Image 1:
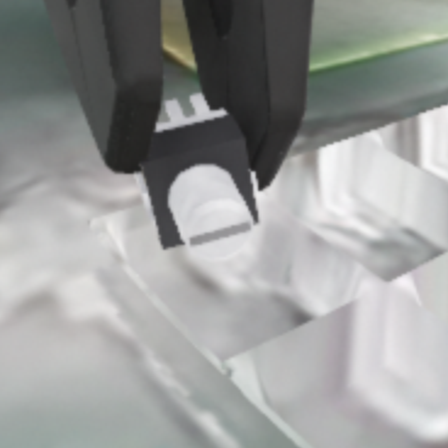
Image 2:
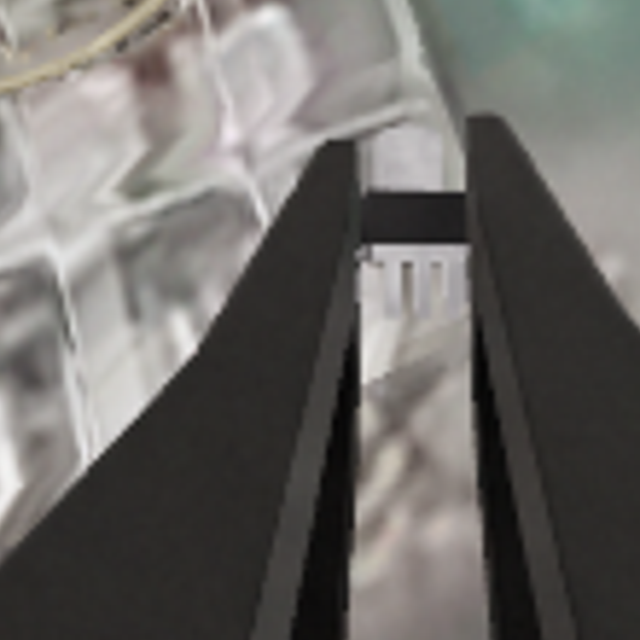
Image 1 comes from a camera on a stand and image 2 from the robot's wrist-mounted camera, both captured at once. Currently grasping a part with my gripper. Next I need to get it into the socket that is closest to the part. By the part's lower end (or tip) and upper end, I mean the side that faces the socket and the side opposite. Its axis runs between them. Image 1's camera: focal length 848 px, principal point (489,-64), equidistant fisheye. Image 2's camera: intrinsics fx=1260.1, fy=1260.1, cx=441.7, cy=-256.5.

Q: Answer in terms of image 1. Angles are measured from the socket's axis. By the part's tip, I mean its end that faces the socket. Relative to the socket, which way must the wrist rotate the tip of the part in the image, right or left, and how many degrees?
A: Left, 10 degrees

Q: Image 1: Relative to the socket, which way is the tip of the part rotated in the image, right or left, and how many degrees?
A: Right, 10 degrees

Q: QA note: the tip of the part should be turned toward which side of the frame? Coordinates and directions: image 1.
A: Left

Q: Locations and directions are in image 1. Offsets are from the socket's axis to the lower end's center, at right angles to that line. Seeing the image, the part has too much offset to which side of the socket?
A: The left

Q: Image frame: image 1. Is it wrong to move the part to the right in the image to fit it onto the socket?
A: No

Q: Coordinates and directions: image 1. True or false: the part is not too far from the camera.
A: False

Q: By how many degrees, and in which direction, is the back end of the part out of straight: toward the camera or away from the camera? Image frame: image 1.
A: 4°, toward the camera

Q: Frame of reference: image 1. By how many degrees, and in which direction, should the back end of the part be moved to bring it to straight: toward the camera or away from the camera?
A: 4°, away from the camera
